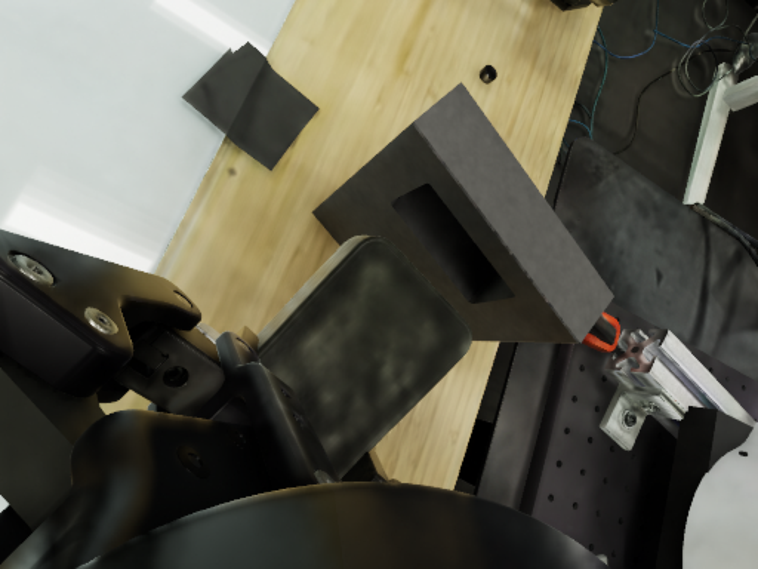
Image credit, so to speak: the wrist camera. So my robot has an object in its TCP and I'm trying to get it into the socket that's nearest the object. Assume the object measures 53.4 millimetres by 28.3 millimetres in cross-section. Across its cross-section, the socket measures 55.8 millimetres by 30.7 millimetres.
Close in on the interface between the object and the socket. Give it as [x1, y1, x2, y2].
[160, 50, 610, 500]
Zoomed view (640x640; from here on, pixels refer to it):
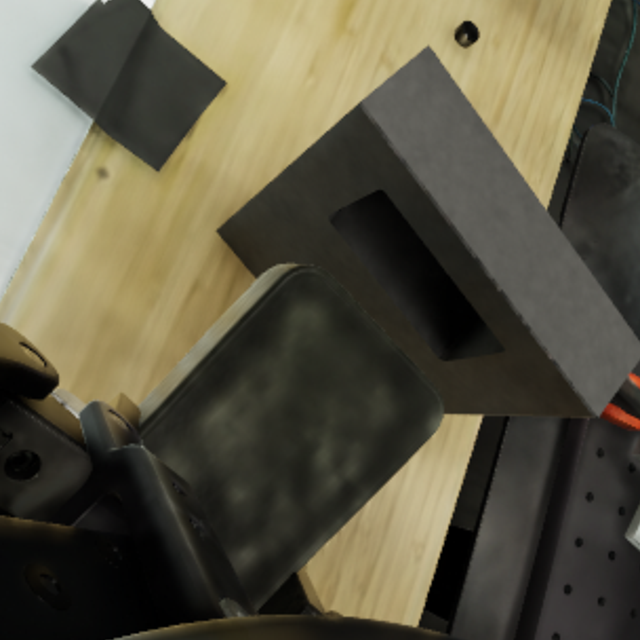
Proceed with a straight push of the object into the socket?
Not yet. Tilt the object's rear end 15 degrees towards the camera, pivoting on its leading end. Move the object 10.4 mm away from the camera. Then slide it straight in.
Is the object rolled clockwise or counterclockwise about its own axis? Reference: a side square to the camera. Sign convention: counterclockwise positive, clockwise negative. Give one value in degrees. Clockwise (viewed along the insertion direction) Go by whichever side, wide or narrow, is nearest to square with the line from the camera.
-15
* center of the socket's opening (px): (413, 282)
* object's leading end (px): (370, 325)
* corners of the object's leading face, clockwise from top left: (296, 260), (321, 256), (453, 397), (409, 380)
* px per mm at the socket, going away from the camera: 1.9
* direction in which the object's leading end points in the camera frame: [0.70, -0.71, 0.10]
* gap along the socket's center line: 23.3 mm
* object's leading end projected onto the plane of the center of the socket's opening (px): (427, 267)
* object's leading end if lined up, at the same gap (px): (359, 338)
